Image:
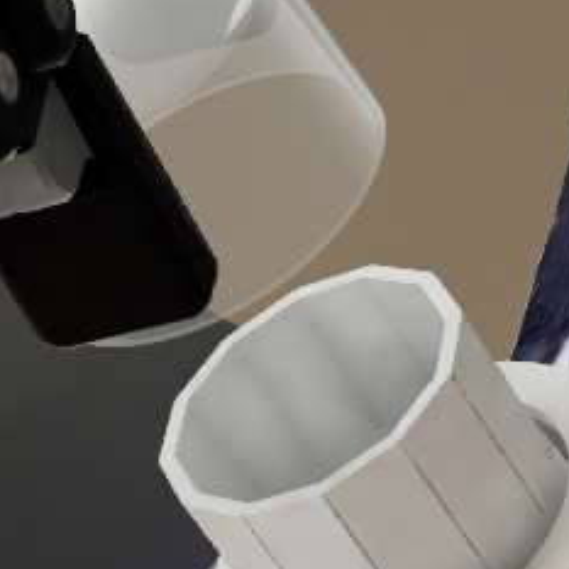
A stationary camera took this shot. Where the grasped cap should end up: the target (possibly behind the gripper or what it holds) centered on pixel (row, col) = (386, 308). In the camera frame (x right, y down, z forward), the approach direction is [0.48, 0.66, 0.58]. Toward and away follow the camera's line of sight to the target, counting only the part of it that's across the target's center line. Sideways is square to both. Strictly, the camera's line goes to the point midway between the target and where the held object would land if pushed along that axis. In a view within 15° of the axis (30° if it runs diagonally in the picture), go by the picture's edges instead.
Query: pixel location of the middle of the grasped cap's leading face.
(207, 204)

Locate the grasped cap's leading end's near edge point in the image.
(271, 295)

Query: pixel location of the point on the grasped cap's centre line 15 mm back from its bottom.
(145, 110)

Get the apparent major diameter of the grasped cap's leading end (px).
397

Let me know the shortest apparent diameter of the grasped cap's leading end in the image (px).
210

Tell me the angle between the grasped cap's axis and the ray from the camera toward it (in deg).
58

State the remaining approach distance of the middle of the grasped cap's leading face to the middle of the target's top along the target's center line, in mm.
19 mm

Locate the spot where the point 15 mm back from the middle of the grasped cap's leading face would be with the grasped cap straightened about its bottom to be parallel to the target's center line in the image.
(141, 109)

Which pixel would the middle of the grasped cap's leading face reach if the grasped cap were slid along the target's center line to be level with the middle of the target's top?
(289, 321)

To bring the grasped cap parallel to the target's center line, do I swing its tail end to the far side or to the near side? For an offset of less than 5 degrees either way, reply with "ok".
ok

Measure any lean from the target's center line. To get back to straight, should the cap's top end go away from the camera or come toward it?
Away

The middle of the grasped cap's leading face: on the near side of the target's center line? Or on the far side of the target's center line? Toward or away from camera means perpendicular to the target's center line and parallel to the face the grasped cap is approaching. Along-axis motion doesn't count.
far side

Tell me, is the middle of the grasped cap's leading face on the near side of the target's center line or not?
no

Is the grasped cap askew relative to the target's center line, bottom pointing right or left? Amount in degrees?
1 degree left

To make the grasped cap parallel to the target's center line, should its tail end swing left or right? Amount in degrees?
1 degree left
